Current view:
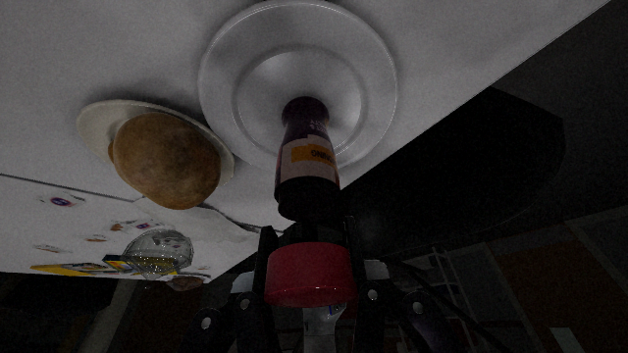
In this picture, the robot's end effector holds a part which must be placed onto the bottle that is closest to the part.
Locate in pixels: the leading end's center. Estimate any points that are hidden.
x=309, y=258

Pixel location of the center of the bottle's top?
x=307, y=210

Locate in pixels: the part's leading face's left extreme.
x=268, y=260

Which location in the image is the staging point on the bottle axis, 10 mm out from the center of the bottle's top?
x=308, y=223

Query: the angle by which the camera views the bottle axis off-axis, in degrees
63 degrees

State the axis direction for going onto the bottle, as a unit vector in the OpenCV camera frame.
[-0.04, -0.80, 0.60]

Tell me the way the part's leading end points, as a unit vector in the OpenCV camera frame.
[-0.05, -0.74, 0.67]

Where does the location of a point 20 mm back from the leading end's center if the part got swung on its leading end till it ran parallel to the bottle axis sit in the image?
x=311, y=297

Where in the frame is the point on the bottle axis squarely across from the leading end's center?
x=309, y=259

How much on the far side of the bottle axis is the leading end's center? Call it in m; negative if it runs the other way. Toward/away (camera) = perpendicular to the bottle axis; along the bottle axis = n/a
-0.0004

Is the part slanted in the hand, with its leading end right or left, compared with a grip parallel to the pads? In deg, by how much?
0 degrees

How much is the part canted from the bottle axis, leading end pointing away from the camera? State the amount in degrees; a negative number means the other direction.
5

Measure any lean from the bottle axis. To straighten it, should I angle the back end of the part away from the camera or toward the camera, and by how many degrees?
Away from the camera, 5 degrees
